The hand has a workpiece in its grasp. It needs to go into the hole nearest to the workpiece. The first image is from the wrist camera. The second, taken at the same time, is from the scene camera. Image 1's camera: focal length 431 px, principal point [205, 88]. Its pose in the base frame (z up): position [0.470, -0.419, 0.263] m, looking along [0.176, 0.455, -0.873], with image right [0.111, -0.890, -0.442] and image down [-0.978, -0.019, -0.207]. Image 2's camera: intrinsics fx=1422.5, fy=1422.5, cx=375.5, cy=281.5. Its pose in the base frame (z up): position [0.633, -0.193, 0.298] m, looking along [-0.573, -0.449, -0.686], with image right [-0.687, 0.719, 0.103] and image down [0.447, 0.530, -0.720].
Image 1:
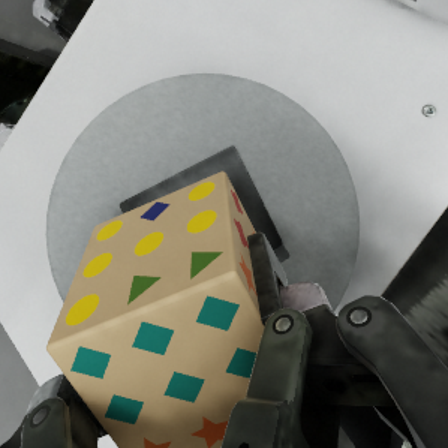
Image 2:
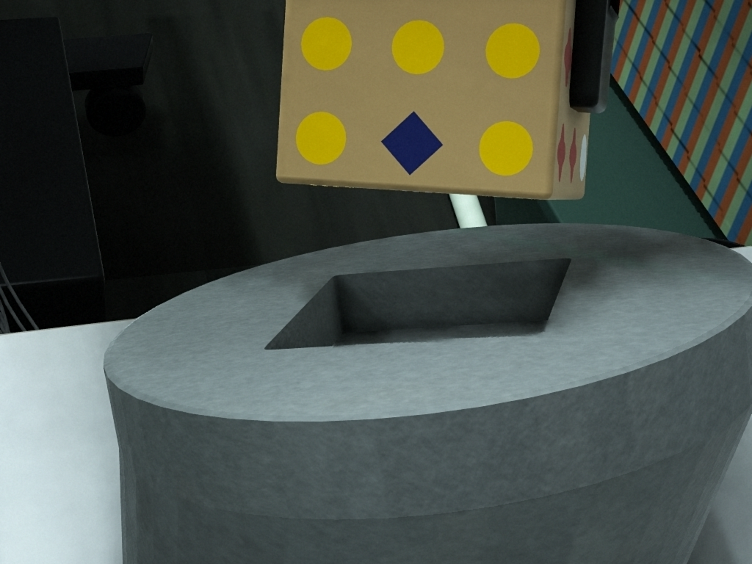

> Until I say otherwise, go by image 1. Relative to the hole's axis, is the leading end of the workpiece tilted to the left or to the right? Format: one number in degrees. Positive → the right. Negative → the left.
+3
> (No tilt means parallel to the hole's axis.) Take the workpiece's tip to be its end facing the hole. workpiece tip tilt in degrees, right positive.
3
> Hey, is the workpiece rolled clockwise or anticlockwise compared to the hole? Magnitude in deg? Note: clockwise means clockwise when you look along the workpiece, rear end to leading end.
clockwise, 1 deg
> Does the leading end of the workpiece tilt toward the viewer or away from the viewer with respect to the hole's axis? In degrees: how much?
toward, 15 deg
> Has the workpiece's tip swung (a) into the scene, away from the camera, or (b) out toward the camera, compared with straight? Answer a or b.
b
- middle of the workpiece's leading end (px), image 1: [189, 253]
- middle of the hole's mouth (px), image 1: [205, 230]
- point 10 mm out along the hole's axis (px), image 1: [206, 238]
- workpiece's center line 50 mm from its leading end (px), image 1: [185, 362]
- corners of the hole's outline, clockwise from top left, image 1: [117, 203], [233, 144], [291, 257], [177, 317]
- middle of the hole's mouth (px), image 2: [426, 301]
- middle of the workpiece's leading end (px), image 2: [439, 192]
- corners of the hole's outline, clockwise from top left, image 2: [334, 275], [572, 257], [542, 333], [261, 350]
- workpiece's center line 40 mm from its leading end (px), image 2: [451, 9]
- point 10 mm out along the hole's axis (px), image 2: [421, 259]
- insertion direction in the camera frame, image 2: [0.13, 0.96, 0.25]
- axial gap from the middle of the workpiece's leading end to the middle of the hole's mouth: 25.8 mm
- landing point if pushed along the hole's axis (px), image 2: [453, 303]
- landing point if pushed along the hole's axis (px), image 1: [189, 231]
